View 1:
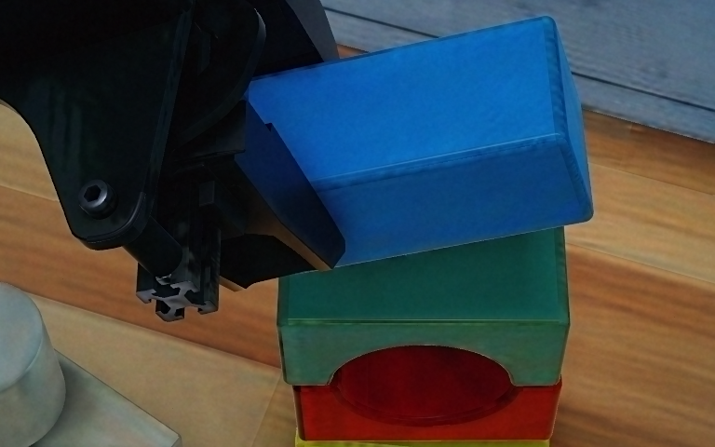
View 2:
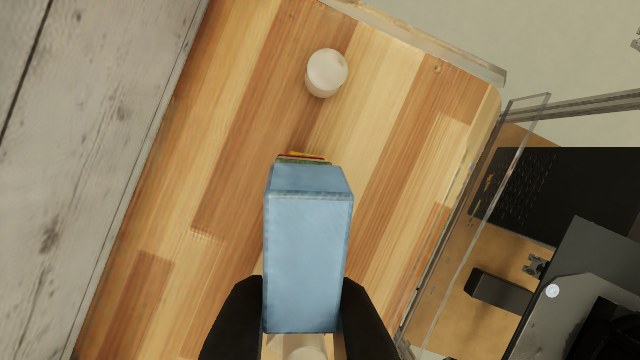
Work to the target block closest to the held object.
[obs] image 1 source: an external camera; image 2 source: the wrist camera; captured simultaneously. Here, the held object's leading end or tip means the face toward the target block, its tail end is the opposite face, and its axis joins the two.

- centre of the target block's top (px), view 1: [422, 261]

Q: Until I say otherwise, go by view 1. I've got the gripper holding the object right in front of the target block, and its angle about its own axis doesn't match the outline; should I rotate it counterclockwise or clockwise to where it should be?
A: Rotate it 2° clockwise.
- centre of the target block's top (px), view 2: [299, 217]
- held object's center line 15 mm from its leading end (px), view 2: [303, 248]
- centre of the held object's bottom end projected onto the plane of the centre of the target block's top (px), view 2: [300, 214]
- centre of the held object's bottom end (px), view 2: [302, 228]
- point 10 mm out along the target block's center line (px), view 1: [423, 235]
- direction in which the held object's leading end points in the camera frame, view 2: [-0.08, -0.39, 0.92]
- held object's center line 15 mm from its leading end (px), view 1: [415, 147]
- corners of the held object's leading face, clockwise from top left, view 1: [290, 158], [581, 100], [596, 223], [290, 279]
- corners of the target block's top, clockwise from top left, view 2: [274, 158], [333, 163], [323, 274], [266, 271]

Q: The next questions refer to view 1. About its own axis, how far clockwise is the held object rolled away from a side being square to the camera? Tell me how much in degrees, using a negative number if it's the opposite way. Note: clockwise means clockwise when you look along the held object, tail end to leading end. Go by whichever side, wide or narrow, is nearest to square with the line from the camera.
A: 18
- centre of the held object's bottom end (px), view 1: [436, 189]

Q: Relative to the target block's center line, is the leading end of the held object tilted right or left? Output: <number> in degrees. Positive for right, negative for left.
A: 16
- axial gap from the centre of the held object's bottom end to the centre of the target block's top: 27 mm

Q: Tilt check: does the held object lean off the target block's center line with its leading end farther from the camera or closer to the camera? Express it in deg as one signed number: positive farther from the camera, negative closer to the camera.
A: 1
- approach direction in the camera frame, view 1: [0.01, 0.54, 0.84]
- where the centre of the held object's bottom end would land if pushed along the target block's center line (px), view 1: [432, 261]
